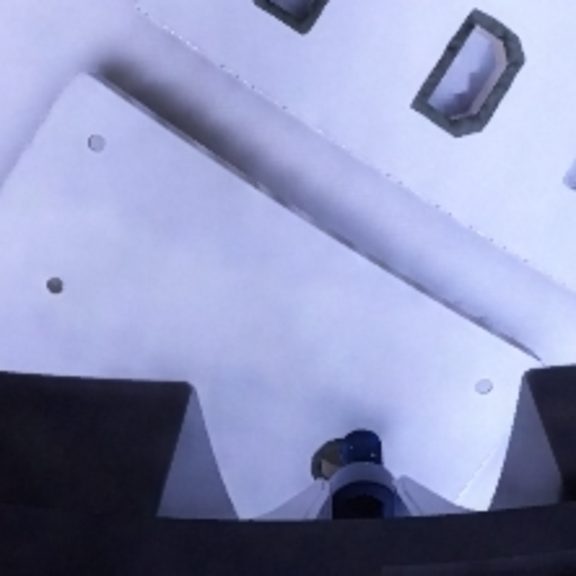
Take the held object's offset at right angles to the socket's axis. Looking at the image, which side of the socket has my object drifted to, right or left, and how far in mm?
Right, 4 mm

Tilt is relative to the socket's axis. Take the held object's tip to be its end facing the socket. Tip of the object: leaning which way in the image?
Right

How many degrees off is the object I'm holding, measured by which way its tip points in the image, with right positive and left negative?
4°

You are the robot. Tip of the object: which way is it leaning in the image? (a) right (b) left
a

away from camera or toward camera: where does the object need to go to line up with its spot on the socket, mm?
away from camera, 5 mm

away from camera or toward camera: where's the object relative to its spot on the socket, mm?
toward camera, 5 mm
